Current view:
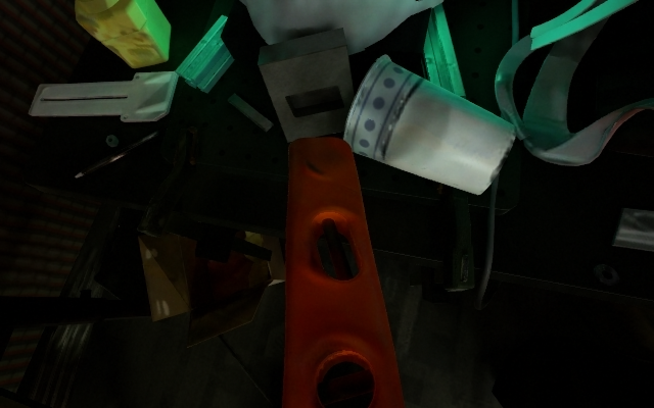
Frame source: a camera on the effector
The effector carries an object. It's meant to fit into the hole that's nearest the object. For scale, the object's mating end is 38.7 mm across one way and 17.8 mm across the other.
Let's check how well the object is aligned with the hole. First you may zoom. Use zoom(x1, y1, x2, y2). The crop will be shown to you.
zoom(140, 20, 490, 370)
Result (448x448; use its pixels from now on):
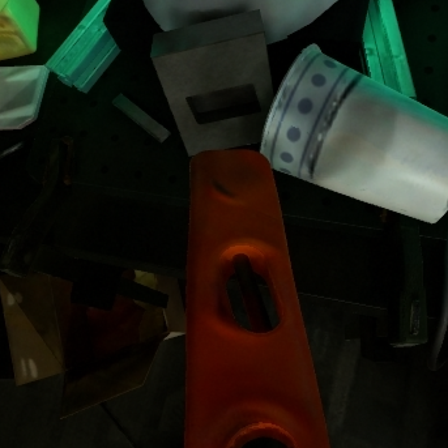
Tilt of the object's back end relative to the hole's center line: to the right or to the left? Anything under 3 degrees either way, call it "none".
none
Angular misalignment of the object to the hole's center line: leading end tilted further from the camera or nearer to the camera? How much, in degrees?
Further, 0.2 degrees
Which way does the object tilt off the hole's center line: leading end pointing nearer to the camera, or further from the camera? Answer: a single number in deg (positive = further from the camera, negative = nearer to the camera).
0.2
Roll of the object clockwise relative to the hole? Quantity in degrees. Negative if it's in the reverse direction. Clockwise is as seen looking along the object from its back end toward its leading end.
13.2
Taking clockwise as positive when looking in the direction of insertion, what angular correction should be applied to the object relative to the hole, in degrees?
-13.2°
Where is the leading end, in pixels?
x=230, y=162
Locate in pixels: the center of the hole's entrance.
x=224, y=104
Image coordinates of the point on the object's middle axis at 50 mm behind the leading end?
x=237, y=243
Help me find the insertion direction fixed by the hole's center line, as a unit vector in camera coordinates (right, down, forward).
[-0.07, -0.78, 0.62]
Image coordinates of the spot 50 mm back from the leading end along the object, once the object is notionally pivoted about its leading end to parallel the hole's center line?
x=237, y=243
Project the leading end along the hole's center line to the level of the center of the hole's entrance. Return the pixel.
x=225, y=104
